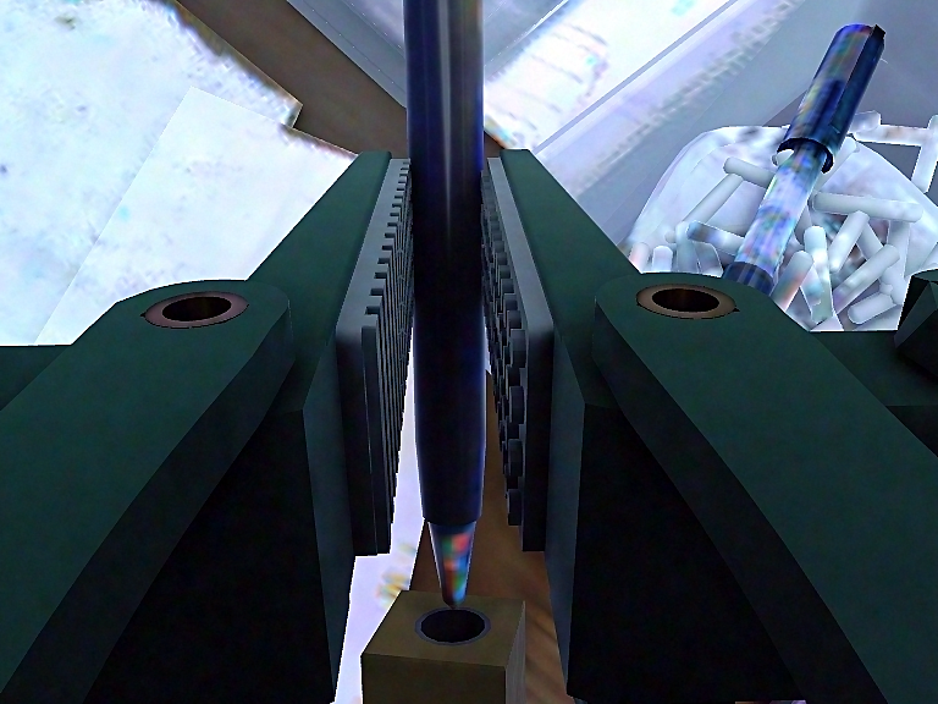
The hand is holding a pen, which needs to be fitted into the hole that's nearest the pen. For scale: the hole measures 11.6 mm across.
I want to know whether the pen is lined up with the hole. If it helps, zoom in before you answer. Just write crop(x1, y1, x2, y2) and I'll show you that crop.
crop(330, 454, 580, 704)
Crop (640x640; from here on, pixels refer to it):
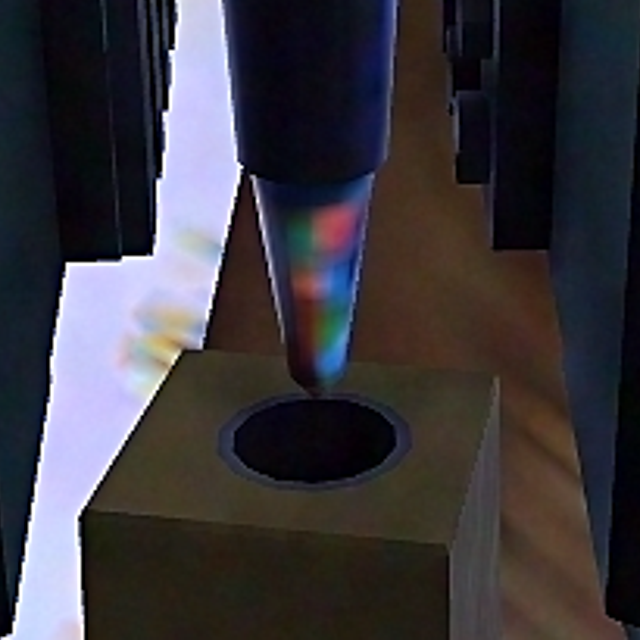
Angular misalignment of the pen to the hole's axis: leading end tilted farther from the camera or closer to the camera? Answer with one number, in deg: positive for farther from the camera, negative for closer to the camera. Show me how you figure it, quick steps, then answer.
If it were straight, the pen would be seen about 62° from end-on
It's seen about 58° from end-on
Its back end leans 62 - 58 = 4° closer to the camera, so its leading end points farther from the camera
Final answer: +4
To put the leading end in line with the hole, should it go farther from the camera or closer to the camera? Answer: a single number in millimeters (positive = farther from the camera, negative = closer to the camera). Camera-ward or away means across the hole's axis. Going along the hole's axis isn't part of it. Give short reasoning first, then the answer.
Leading end at (316, 392), hole at (314, 438)
Gap along the axis ≈ 2.5 mm
Pushed straight in, it lands at (317, 426)
Its miss has a component of 12.4 px farther from the camera
Scale that way ≈ 7.22 px/mm
Offset = 12.4 / 7.22 = 1.7 mm
Final answer: -1.7
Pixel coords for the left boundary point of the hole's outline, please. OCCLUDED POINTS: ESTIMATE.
(231, 441)
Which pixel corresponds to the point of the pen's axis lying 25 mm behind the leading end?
(310, 62)
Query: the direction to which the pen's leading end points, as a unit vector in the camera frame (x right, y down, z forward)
[0.01, 0.97, 0.24]
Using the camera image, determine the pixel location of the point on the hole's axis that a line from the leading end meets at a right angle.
(313, 405)
